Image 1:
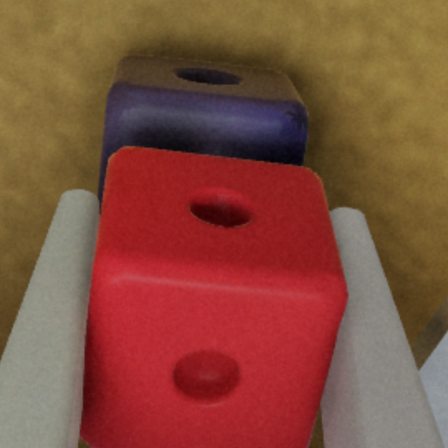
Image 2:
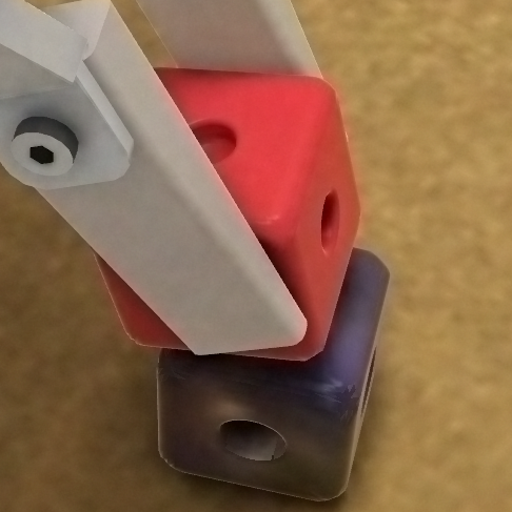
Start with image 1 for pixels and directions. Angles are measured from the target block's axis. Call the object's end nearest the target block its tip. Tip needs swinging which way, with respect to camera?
Away from the camera.
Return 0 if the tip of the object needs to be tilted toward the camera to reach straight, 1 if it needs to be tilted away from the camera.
1
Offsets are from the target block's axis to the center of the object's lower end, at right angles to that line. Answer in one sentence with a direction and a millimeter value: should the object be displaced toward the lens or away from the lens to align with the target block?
It should be displaced 5.0 mm toward the lens.
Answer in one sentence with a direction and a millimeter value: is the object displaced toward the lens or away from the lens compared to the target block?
It is displaced 5.0 mm away from the lens.
